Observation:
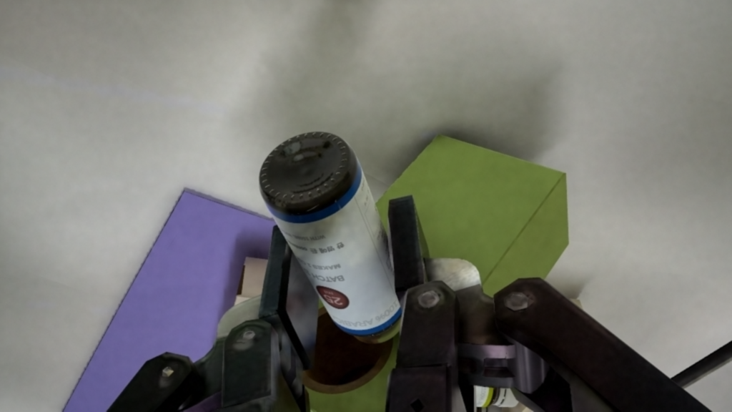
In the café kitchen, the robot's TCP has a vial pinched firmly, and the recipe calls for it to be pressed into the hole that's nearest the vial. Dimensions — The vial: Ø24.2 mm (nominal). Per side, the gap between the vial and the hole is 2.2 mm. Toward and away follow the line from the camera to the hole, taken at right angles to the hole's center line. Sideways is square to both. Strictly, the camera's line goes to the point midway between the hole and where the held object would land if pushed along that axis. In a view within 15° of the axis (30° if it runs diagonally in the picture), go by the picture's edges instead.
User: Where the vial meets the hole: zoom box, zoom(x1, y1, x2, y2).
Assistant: zoom(180, 22, 570, 412)
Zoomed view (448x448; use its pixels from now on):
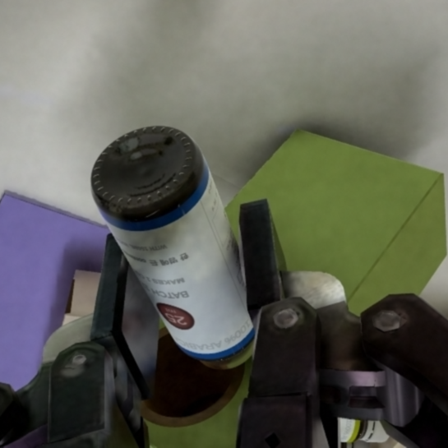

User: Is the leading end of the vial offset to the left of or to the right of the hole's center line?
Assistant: Right

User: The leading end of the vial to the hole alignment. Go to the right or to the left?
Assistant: Left

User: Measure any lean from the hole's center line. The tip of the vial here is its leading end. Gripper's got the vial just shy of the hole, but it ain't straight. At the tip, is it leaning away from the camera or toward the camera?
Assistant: Away

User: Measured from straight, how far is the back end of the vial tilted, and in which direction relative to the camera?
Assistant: 4°, toward the camera
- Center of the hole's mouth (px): (184, 370)
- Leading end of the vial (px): (225, 338)
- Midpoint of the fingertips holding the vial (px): (192, 244)
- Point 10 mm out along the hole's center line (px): (174, 350)
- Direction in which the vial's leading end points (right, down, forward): [0.25, 0.63, 0.74]
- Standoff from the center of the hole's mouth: 8.5 mm
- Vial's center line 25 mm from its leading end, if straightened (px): (202, 281)
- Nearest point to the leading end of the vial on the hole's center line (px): (176, 353)
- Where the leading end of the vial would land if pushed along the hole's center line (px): (232, 356)
